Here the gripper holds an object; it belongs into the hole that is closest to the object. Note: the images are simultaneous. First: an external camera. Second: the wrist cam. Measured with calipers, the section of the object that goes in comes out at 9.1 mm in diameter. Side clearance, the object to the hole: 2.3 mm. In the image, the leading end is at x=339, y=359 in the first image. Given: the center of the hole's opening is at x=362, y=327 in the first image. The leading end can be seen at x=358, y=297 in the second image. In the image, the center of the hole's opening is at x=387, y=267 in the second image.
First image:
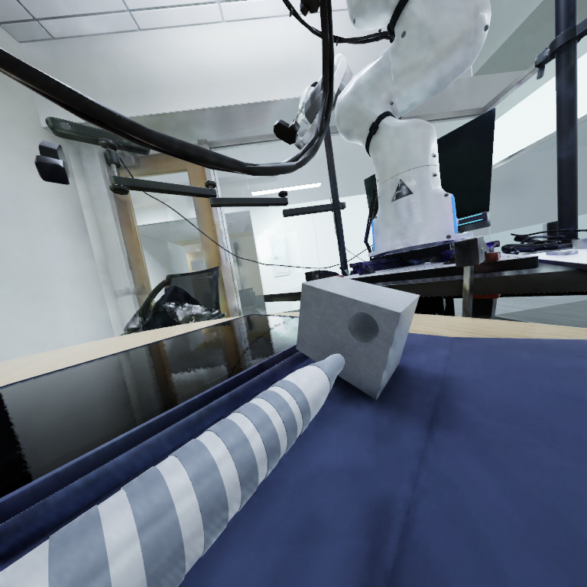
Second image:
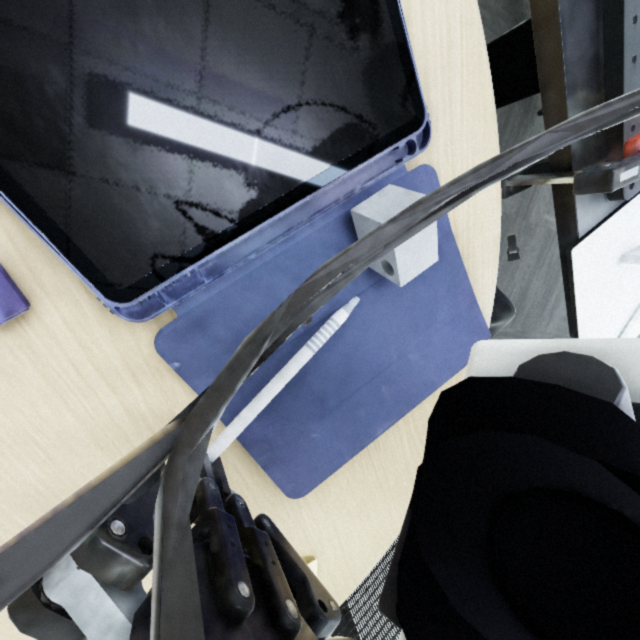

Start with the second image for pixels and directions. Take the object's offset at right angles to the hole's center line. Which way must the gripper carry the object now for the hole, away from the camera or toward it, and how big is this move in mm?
Toward the camera, 3 mm.
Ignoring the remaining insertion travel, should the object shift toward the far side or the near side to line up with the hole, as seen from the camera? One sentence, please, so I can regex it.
It should shift toward the near side.
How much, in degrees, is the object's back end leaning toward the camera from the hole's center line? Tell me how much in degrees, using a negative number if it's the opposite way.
+2
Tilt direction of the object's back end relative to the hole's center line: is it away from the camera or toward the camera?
toward
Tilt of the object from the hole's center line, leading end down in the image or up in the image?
up
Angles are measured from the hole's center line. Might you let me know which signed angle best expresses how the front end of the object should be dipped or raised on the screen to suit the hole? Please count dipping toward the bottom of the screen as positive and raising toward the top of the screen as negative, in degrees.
+11°
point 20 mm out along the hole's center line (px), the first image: x=338, y=344
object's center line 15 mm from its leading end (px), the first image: x=314, y=382
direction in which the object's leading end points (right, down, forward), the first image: [0.59, -0.05, 0.81]
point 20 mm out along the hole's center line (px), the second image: x=365, y=283
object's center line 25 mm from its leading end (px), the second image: x=334, y=322
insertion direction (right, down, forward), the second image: [0.80, -0.57, 0.15]
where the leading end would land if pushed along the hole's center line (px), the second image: x=390, y=274
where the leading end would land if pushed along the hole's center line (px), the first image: x=375, y=328
